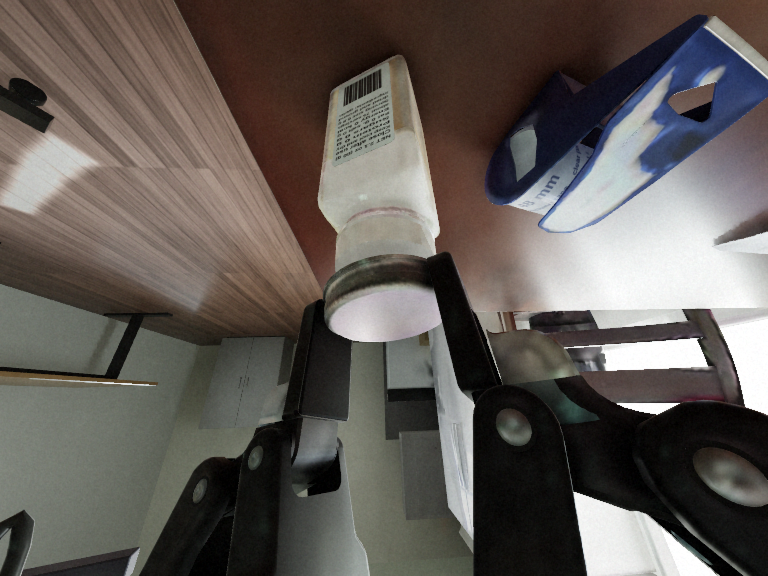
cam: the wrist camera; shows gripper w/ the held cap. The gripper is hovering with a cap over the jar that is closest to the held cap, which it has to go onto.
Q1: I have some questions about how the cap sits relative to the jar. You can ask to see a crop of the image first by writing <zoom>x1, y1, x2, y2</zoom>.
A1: <zoom>290, 140, 520, 370</zoom>
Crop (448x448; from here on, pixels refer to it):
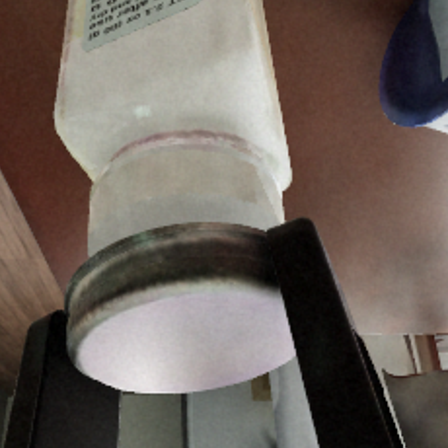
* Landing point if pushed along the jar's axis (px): [185, 253]
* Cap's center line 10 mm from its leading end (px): [193, 348]
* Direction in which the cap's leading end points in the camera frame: [-0.10, -0.84, 0.53]
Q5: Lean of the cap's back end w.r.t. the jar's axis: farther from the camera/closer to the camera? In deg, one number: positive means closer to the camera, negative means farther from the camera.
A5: 7
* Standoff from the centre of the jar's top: 10 mm
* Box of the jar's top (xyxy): [87, 193, 285, 294]
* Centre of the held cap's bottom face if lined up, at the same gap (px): [188, 299]
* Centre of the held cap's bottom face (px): [187, 299]
